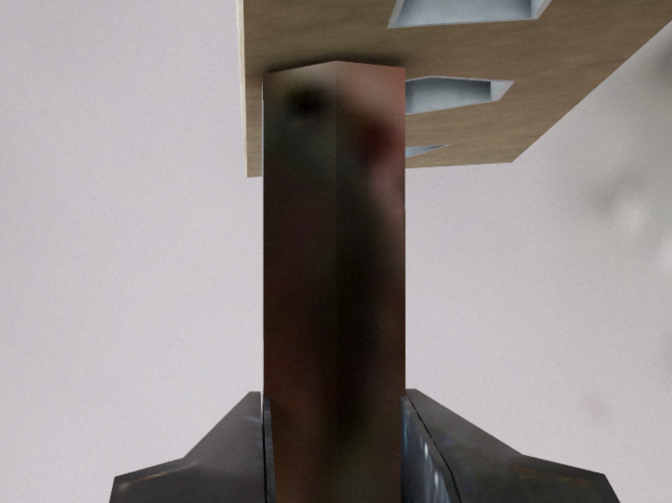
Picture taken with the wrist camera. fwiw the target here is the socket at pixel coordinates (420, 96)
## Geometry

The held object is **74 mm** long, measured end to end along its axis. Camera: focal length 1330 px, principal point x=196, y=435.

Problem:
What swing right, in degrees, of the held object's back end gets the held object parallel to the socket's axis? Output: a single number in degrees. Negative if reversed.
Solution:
+1

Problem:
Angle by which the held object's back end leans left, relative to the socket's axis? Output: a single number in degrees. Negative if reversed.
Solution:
+1

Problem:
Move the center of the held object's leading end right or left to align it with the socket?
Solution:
right

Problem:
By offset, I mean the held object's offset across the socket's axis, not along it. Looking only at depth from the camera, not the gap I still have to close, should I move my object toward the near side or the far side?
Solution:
Toward the far side.

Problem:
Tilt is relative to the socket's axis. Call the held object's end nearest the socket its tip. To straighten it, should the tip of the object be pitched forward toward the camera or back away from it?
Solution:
The tip should be pitched forward toward the camera.

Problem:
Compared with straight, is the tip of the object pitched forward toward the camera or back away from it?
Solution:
The tip is pitched back away from the camera.
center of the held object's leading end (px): x=331, y=81
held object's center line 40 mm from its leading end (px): x=346, y=491
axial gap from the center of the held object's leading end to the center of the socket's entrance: 1 mm
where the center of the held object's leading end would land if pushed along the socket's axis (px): x=331, y=73
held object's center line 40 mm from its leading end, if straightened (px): x=350, y=490
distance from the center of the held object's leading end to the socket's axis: 16 mm
